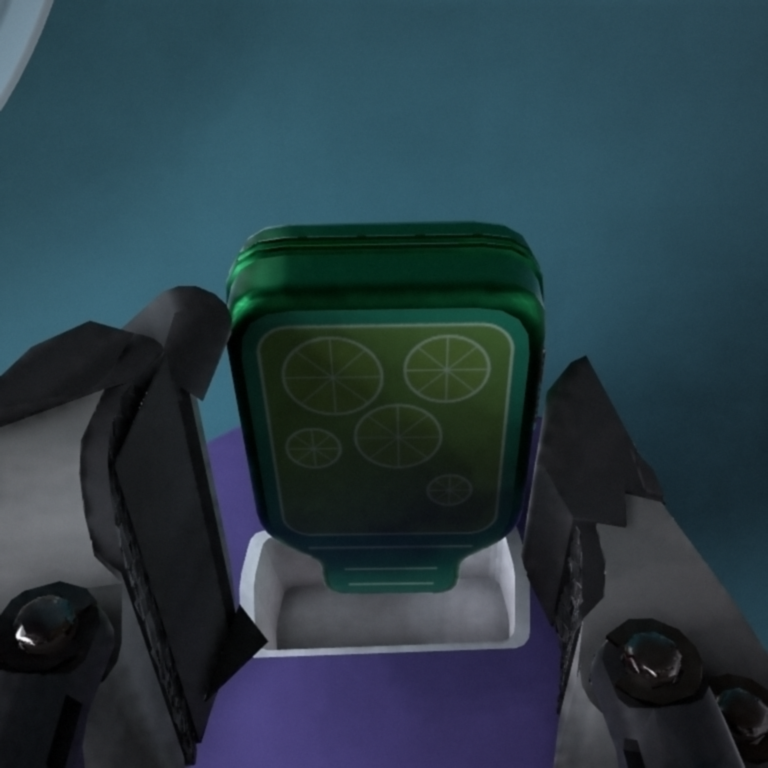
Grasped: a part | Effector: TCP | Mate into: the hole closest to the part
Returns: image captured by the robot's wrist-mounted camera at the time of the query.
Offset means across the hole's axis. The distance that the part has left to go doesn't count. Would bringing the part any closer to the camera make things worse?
No
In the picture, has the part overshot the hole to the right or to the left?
It has overshot to the right.
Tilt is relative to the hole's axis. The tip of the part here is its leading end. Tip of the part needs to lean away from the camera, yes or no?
Yes
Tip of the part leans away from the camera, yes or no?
No
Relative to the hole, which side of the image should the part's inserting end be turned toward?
Right
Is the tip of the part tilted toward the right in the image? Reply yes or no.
no
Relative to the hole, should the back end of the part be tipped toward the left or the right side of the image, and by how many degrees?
Toward the left side, 5 degrees
